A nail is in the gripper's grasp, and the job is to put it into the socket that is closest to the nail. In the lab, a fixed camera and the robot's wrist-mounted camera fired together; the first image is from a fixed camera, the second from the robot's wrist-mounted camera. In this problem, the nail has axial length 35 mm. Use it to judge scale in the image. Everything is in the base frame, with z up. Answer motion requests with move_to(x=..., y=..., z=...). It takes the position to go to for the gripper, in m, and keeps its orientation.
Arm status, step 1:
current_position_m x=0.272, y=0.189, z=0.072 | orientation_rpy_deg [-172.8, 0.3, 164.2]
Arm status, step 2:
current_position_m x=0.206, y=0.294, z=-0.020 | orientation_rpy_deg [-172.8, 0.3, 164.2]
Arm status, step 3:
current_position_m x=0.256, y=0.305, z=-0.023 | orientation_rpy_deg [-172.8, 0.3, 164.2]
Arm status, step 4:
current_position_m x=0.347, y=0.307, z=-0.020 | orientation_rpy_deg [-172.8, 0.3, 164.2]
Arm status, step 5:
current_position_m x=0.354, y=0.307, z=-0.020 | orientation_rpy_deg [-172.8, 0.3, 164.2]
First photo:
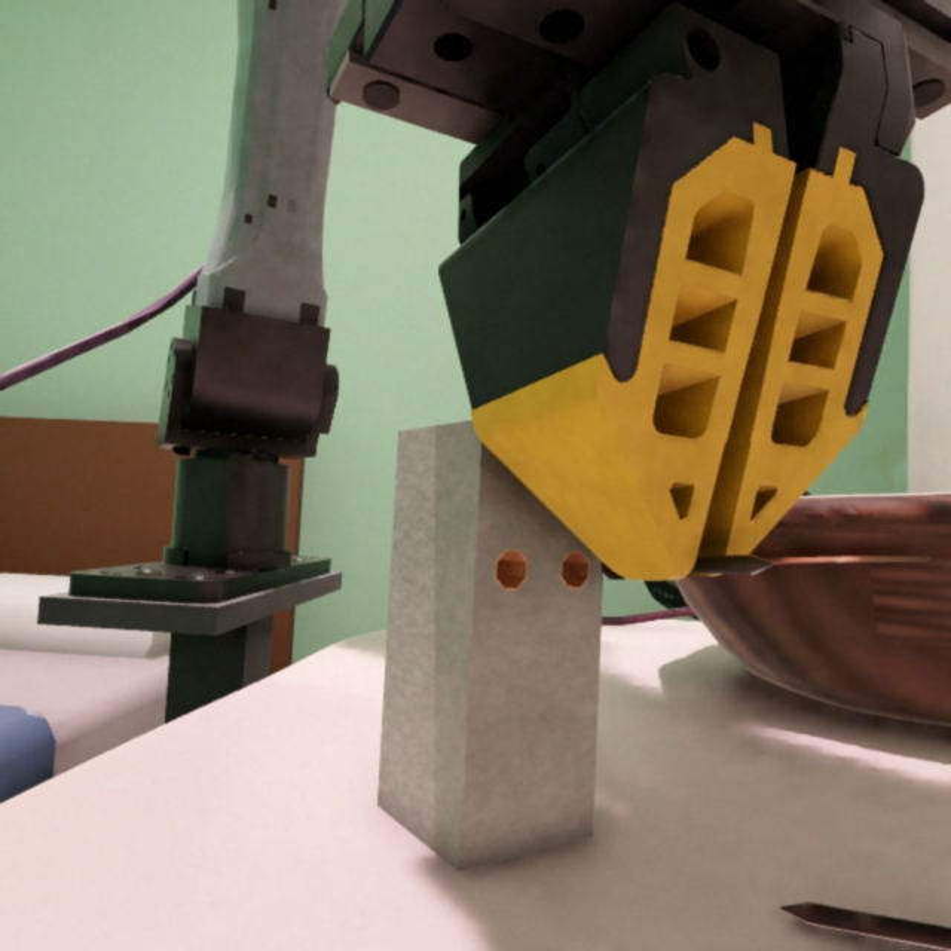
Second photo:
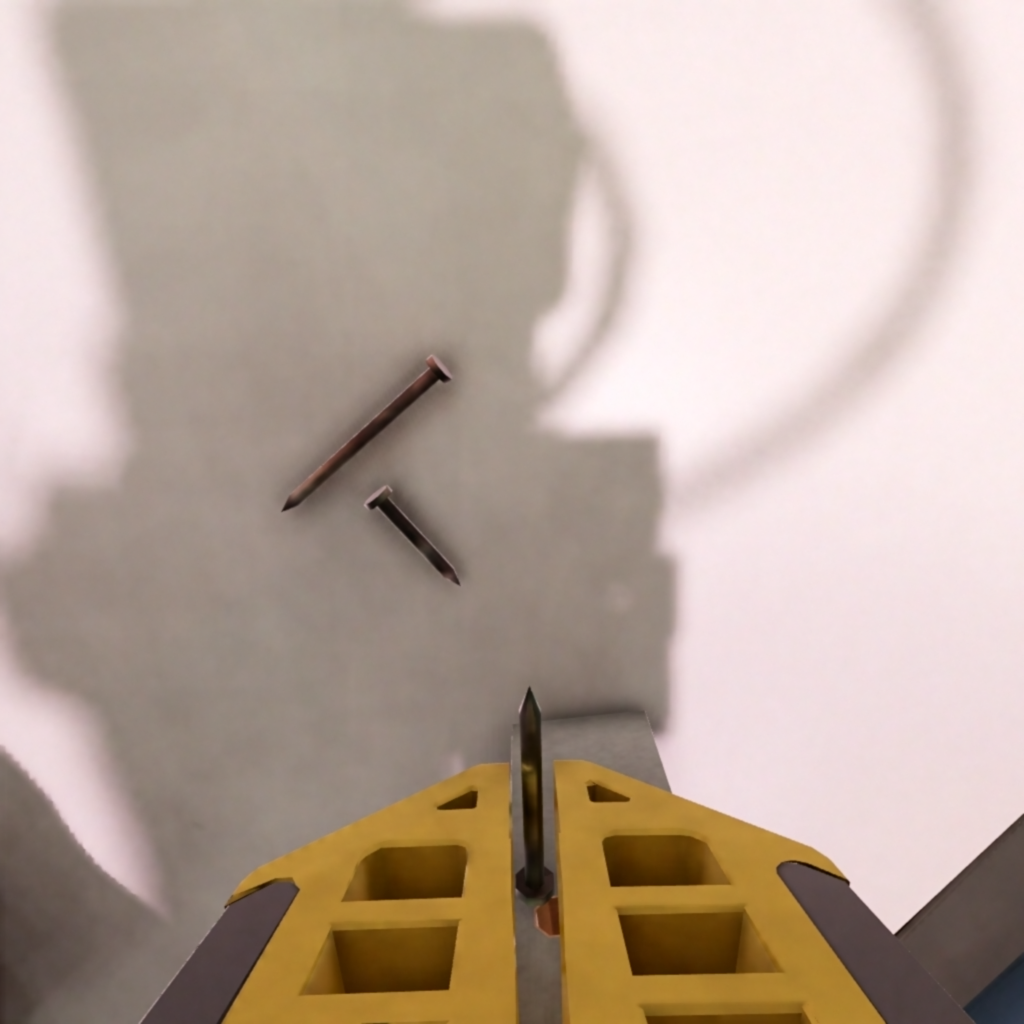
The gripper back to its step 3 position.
move_to(x=0.256, y=0.305, z=-0.023)
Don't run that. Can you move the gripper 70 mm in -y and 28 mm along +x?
move_to(x=0.382, y=0.237, z=-0.020)
